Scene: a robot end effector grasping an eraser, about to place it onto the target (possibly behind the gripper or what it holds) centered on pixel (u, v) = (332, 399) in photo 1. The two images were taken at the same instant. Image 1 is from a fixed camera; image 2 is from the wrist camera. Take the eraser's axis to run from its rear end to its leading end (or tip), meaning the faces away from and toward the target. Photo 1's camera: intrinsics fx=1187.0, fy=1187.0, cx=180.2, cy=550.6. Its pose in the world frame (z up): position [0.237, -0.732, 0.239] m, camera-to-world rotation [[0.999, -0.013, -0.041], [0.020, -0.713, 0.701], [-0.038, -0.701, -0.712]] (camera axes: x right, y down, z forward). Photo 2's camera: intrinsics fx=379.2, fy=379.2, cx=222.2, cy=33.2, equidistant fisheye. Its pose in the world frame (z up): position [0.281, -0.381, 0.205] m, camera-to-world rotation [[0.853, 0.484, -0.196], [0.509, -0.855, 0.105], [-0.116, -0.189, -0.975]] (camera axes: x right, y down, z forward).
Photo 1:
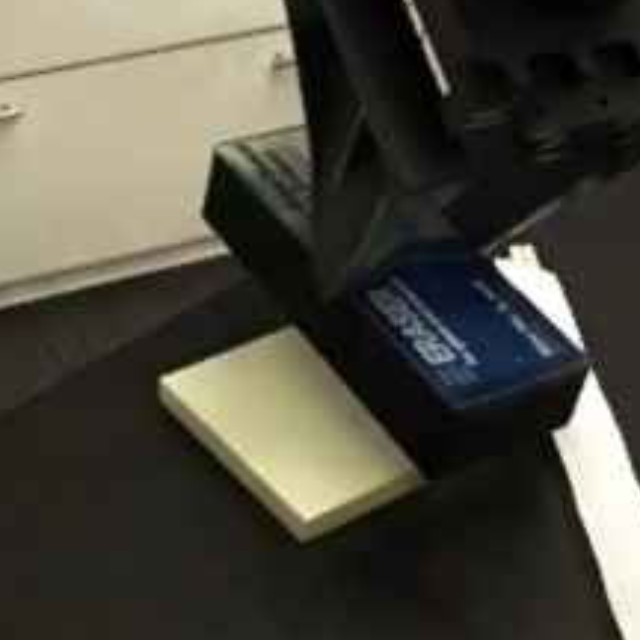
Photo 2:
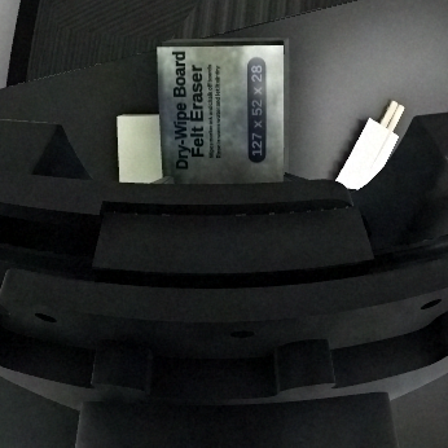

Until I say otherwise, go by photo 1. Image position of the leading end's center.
[375, 316]

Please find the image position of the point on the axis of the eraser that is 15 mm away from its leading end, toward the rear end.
[387, 278]

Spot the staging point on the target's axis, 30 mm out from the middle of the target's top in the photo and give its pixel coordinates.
[337, 317]

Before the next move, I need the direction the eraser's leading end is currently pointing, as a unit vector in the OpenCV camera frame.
[-0.11, 0.61, 0.78]

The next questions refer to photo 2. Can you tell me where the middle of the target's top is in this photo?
[188, 189]

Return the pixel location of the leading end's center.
[232, 171]

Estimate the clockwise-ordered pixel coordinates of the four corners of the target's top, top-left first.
[116, 115], [261, 112], [264, 258], [123, 252]

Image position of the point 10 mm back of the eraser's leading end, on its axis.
[231, 179]

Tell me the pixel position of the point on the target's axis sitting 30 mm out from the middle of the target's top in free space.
[174, 203]

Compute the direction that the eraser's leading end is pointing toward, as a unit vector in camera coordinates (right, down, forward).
[0.04, 0.02, 1.00]

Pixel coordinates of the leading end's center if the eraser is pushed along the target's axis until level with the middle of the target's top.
[234, 167]

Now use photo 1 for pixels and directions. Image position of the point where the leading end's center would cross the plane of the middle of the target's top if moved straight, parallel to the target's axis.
[372, 352]

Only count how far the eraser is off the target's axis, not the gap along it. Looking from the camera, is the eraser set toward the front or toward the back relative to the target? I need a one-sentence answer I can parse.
It is set toward the back.

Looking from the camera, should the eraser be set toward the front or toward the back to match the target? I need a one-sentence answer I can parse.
It should be set toward the front.

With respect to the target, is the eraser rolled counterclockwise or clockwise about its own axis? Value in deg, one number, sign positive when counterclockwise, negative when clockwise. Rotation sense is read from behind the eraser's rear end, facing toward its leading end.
-2

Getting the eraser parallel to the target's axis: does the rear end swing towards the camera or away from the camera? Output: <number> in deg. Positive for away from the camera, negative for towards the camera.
5

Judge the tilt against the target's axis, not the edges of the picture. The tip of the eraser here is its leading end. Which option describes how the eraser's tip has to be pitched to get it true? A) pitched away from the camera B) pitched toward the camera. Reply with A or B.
B

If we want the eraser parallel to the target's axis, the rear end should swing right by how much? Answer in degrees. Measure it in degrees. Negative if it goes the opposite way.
-10
